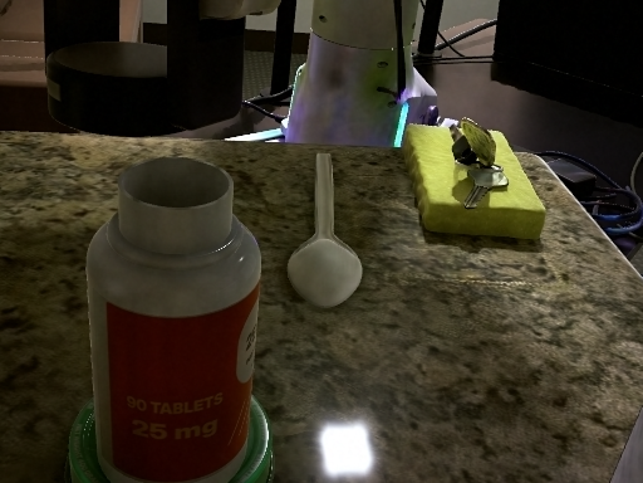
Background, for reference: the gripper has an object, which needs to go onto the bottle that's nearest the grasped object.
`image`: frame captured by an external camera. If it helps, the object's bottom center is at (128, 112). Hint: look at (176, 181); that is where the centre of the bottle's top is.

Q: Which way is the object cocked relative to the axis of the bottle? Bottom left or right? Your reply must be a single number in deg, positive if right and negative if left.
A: -1
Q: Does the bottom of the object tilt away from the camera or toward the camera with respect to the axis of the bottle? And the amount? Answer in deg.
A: toward, 5°
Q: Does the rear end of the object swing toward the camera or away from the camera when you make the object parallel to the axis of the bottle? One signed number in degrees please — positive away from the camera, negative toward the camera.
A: -5
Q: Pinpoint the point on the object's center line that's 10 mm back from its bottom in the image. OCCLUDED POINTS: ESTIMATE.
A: (128, 75)
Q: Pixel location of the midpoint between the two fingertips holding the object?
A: (141, 103)
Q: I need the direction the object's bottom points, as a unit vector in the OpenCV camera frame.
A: [-0.10, 0.89, 0.44]
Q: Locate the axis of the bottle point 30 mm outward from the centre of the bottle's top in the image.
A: (177, 78)
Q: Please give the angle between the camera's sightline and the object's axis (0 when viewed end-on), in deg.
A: 72°
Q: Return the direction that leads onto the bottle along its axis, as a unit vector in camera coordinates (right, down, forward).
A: [-0.11, 0.85, 0.52]
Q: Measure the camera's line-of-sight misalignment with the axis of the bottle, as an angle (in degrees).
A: 62°
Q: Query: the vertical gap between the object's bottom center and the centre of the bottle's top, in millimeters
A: 19.3 mm
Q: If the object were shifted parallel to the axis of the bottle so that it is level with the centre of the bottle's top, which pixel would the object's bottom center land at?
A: (129, 177)
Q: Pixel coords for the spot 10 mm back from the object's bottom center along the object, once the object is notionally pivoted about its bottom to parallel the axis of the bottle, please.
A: (128, 76)
